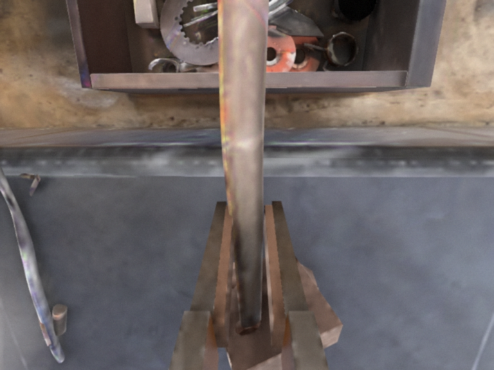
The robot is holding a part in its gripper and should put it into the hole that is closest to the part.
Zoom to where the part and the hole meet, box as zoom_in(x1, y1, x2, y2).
zoom_in(200, 250, 300, 350)
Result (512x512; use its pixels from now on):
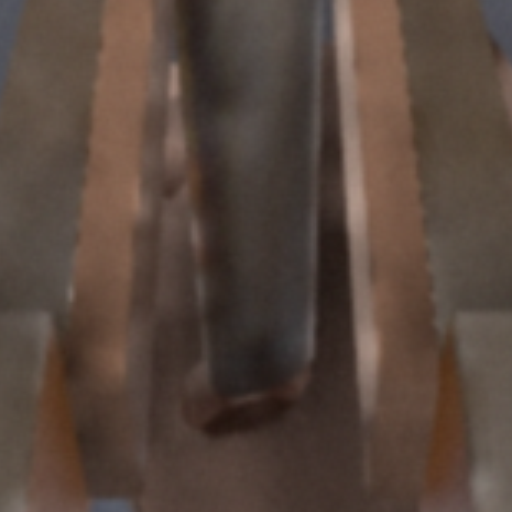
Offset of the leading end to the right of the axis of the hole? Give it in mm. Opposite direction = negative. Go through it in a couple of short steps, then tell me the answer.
Leading end at [259, 375], hole at [244, 385]
Gap along the axis ≈ 2.8 mm
Pushed straight in, it lands at [260, 389]
Its miss has a component of 16.4 px right
Scale that way ≈ 10.29 px/mm
Offset = 16.4 / 10.29 = 1.6 mm
Answer: +1.6
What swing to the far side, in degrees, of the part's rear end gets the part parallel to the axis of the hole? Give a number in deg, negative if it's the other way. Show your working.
Leading end at [259, 375]
30 mm back along its center line: [256, 134]
If it were straight, that would be at [245, 192]
The difference has a component of 60.0 px to the far side
At about 10.41 px/mm, that's 60.0 / 10.41 = 5.8 mm
Its rear end leans asin(5.8 / 30) = 11° that way, so its leading end points to the near side
Answer: -11
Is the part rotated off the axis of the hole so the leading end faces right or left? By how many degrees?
3° left
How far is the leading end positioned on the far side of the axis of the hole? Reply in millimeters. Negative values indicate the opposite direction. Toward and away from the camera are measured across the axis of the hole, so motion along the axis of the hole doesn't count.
-0.6
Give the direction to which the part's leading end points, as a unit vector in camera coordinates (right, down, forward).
[0.02, 0.92, 0.40]
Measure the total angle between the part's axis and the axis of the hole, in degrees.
11
